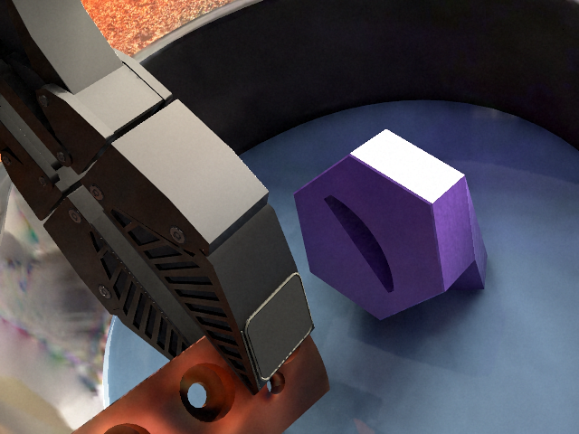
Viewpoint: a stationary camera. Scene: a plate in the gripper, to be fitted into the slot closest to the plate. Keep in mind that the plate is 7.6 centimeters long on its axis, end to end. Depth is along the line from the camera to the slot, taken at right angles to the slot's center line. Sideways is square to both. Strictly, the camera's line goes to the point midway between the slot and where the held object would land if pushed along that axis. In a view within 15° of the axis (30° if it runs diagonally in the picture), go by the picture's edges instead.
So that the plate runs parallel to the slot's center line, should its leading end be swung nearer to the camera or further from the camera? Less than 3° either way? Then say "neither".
further
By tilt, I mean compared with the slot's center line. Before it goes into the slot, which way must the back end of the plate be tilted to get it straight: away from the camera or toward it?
The back end must be tilted 5.0° toward the camera.
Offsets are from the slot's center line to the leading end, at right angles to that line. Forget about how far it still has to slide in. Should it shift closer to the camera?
Yes
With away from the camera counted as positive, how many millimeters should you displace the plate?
-15.7 mm
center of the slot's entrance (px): (365, 241)
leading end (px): (303, 337)
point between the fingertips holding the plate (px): (270, 362)
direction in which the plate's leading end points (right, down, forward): [0.65, -0.42, 0.63]
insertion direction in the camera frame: [0.58, -0.41, 0.70]
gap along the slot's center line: 31.3 mm
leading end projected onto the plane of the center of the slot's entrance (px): (358, 287)
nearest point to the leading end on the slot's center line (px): (308, 288)
